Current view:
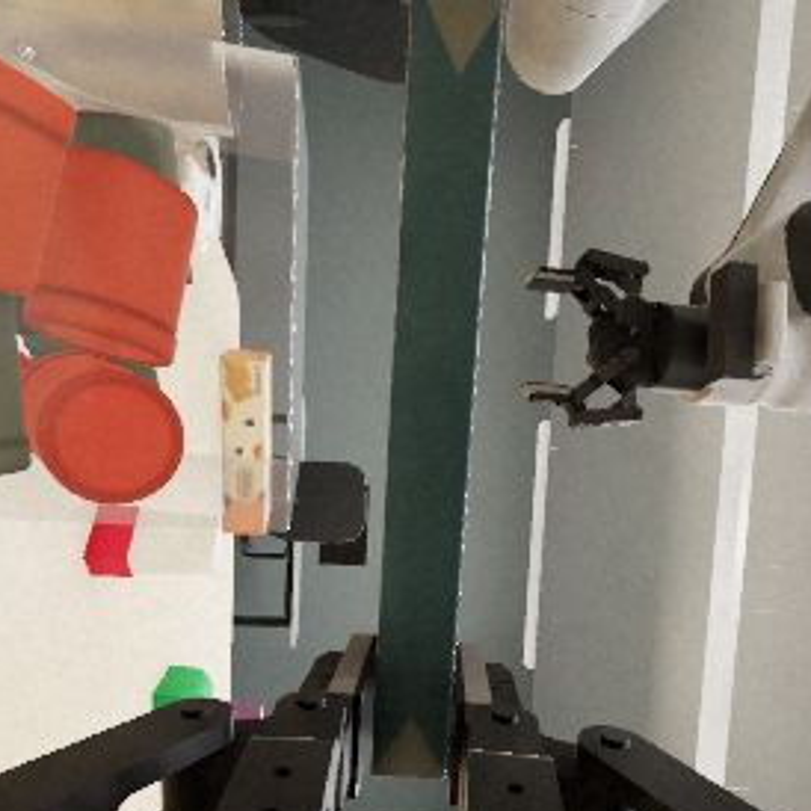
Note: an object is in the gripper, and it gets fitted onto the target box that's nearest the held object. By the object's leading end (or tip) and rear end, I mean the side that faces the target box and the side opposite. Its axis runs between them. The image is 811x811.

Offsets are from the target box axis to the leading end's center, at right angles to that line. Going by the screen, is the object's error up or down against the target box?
The error is down on the screen.

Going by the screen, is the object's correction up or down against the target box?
The correction is up on the screen.

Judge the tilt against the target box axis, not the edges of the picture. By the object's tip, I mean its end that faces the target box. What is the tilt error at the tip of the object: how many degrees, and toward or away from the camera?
12° away from the camera
